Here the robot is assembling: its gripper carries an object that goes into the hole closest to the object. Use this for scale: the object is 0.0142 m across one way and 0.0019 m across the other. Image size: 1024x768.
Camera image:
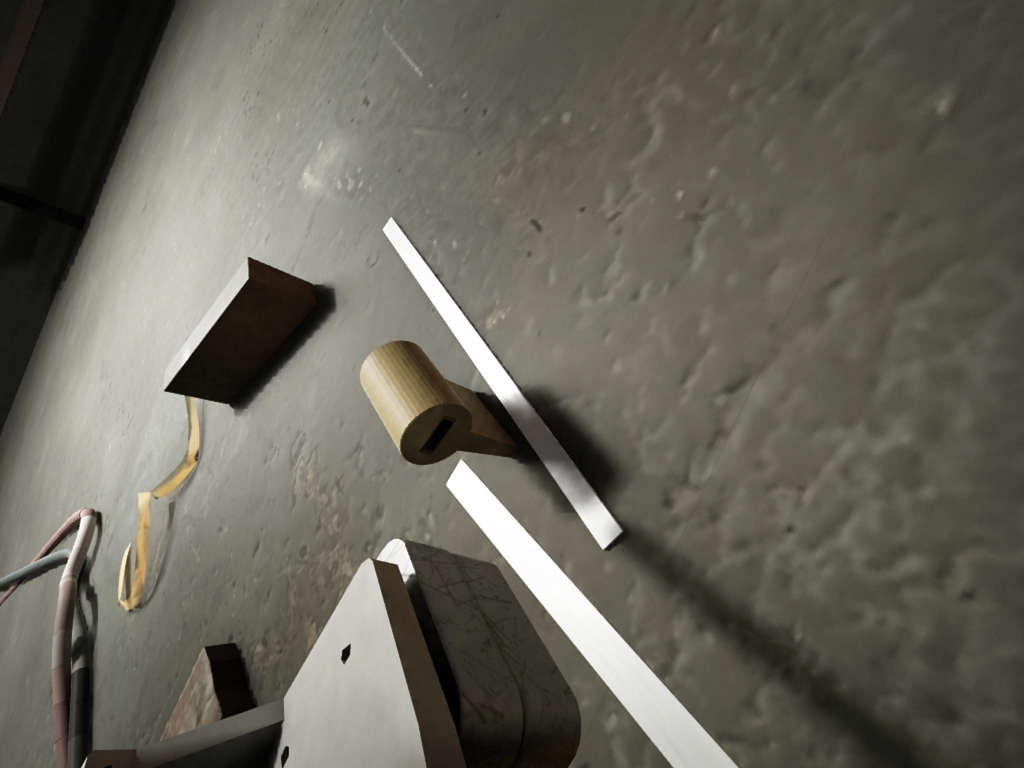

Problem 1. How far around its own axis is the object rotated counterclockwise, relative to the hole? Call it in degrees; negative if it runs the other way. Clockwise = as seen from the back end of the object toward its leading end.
-1.5

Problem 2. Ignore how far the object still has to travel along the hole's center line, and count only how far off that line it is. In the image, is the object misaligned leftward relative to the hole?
Yes

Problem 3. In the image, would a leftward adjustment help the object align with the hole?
No

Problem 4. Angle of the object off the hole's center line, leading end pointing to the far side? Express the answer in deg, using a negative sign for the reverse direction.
8.8

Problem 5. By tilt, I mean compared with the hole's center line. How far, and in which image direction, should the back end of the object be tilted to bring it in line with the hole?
5.2° to the left

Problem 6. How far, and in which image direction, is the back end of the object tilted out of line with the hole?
5.2° to the right

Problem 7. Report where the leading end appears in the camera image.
(455, 472)

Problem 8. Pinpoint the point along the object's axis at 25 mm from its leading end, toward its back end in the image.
(482, 504)

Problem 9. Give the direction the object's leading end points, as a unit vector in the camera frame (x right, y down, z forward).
[-0.55, -0.42, 0.73]

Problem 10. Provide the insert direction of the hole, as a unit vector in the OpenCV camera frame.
[-0.52, -0.57, 0.64]

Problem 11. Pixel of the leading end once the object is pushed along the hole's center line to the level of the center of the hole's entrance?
(432, 438)

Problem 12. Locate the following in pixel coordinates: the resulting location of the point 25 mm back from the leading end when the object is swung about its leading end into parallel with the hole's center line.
(481, 512)
